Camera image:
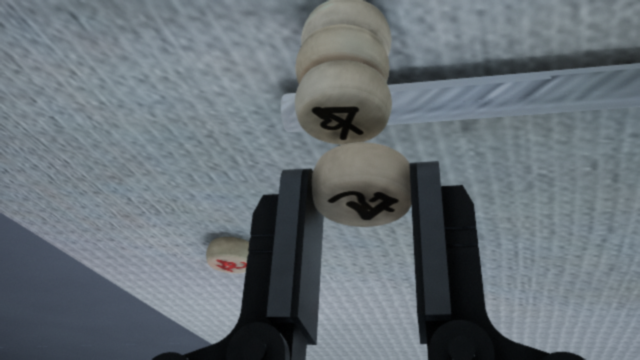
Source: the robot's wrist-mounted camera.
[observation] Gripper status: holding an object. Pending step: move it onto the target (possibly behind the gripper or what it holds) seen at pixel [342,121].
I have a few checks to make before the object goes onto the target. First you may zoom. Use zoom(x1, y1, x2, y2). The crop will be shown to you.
zoom(250, 20, 460, 230)
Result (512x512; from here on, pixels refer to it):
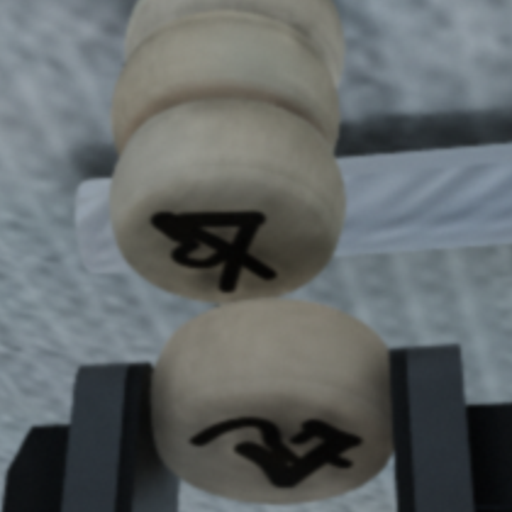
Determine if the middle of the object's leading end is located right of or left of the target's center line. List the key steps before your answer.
Leading end at [275, 359], target at [224, 247]
Gap along the axis ≈ 12.6 mm
Pushed straight on, it lands at [278, 258]
Its miss has a component of 54.1 px right
Scale that way ≈ 9.46 px/mm
Offset = 54.1 / 9.46 = 5.7 mm
Final answer: Right
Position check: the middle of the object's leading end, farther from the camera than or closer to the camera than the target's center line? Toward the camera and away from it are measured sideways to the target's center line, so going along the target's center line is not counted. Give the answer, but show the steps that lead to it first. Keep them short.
Leading end at [275, 359], target at [224, 247]
Gap along the axis ≈ 12.6 mm
Pushed straight on, it lands at [278, 258]
Its miss has a component of 9.1 px farther from the camera
Scale that way ≈ 5.62 px/mm
Offset = 9.1 / 5.62 = 1.6 mm
Final answer: Farther
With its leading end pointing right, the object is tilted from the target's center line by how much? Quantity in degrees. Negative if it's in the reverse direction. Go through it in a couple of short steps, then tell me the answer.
Leading end at [275, 359]
10 mm back along its center line: [273, 444]
If it were straight, that would be at [273, 445]
The difference has a component of 0.8 px right
At about 10.2 px/mm, that's 0.8 / 10.2 = 0.1 mm
Its back end leans asin(0.1 / 10) = 1° that way, so its leading end points left
Final answer: -1
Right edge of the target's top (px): [336, 251]
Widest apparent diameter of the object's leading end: 234 px
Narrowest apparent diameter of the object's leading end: 127 px
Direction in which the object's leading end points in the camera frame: [0.05, -0.85, 0.53]
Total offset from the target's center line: 5.9 mm
